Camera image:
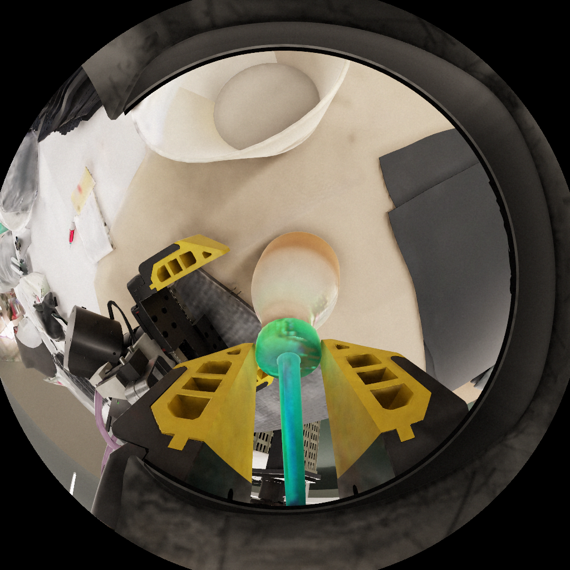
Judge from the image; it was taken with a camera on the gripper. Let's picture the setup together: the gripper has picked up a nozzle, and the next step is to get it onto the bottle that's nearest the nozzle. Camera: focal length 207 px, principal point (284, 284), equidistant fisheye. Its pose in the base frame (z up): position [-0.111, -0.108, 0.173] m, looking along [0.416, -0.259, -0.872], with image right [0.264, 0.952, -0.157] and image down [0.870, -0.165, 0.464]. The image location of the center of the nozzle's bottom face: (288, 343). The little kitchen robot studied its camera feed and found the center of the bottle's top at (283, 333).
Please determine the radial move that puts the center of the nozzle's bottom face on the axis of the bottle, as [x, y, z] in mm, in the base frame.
[-2.6, -2.6, 0.0]
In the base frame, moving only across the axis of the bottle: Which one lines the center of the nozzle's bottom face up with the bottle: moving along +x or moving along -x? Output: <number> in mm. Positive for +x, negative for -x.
-2.6
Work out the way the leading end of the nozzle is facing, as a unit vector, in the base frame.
[0.03, -0.18, -0.98]
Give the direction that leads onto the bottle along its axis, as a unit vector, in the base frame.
[0.00, 0.00, -1.00]
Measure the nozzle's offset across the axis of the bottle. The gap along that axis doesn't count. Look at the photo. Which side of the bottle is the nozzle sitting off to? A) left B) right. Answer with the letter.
B
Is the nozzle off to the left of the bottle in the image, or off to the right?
It's off to the right.
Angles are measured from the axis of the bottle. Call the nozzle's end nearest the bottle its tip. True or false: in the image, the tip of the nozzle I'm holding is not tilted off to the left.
False
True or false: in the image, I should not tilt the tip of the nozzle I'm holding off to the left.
True
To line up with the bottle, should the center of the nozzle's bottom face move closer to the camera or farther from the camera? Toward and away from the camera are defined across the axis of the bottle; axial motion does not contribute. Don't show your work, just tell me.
closer
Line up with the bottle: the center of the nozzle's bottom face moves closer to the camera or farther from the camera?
closer
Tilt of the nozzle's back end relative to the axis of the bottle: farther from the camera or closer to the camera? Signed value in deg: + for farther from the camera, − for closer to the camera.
-6.1
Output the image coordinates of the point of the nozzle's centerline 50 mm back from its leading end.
(290, 434)
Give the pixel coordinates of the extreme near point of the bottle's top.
(287, 315)
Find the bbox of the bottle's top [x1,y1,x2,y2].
[260, 314, 307, 349]
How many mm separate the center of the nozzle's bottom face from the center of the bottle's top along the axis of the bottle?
5.0 mm
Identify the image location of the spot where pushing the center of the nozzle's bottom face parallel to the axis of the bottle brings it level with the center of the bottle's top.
(289, 336)
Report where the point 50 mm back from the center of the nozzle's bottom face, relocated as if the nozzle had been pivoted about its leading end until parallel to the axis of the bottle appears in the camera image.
(267, 436)
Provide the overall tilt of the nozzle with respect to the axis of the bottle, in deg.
10.4°
